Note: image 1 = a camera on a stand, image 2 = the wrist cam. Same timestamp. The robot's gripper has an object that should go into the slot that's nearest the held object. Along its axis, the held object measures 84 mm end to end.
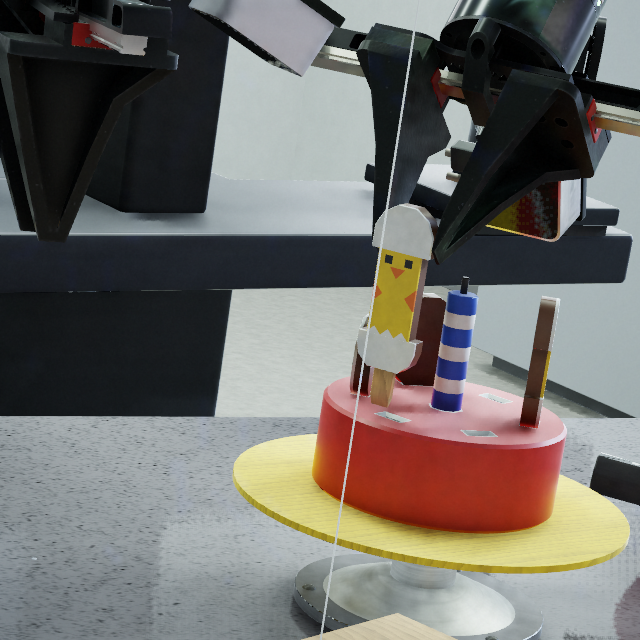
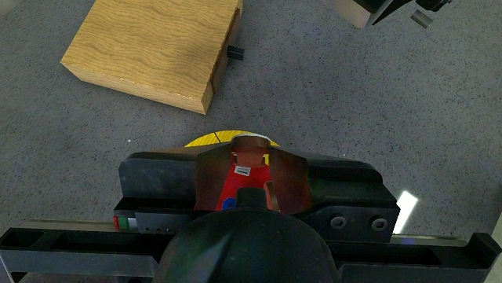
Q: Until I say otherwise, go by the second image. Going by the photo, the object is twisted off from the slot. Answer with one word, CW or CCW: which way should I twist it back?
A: CW

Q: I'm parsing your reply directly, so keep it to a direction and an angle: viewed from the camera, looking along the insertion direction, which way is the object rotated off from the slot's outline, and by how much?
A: counterclockwise 12°

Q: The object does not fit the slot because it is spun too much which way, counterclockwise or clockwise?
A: counterclockwise

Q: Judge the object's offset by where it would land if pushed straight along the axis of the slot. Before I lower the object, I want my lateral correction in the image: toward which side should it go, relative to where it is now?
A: The left.

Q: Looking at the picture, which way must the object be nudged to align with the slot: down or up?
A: Down

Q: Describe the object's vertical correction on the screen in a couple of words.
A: Move it down

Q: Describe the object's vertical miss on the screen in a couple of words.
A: Too far up
